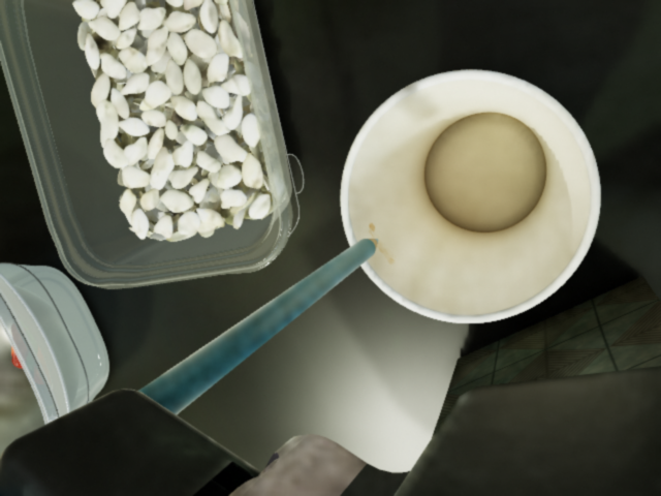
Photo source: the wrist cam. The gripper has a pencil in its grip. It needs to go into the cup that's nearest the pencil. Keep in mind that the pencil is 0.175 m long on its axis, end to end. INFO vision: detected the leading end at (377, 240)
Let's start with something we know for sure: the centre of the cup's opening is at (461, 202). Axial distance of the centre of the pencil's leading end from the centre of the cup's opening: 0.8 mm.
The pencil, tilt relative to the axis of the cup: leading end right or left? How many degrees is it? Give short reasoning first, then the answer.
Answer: Leading end at (377, 240)
50 mm back along its center line: (331, 274)
If it were straight, that would be at (335, 273)
The difference has a component of 4.1 px left
At about 3.26 px/mm, that's 4.1 / 3.26 = 1.3 mm
Its tail end leans asin(1.3 / 50) = 1° that way, so its leading end points right
Final answer: right, 1°
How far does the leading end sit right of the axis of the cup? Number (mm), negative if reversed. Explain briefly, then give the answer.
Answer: Leading end at (377, 240), cup at (461, 202)
Gap along the axis ≈ 0.8 mm
Pushed straight in, it lands at (377, 239)
Its miss has a component of 82.4 px left
Scale that way ≈ 2.76 px/mm
Offset = 82.4 / 2.76 = 29.9 mm
Final answer: -29.9
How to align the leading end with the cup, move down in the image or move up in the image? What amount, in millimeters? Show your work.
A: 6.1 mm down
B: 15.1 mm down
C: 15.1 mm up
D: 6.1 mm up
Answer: Leading end at (377, 240), cup at (461, 202)
Gap along the axis ≈ 0.8 mm
Pushed straight in, it lands at (377, 239)
Its miss has a component of 41.5 px down in the image
Scale that way ≈ 2.74 px/mm
Offset = 41.5 / 2.74 = 15.1 mm
Final answer: C
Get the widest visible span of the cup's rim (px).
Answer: 244 px
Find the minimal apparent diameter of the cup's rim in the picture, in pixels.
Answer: 237 px
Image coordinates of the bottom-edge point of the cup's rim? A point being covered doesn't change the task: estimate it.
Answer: (455, 316)
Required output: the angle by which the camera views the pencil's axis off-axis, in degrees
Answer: 19°
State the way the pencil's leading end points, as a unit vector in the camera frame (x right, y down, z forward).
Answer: [0.34, -0.21, 0.92]
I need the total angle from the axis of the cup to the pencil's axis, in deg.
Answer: 1°
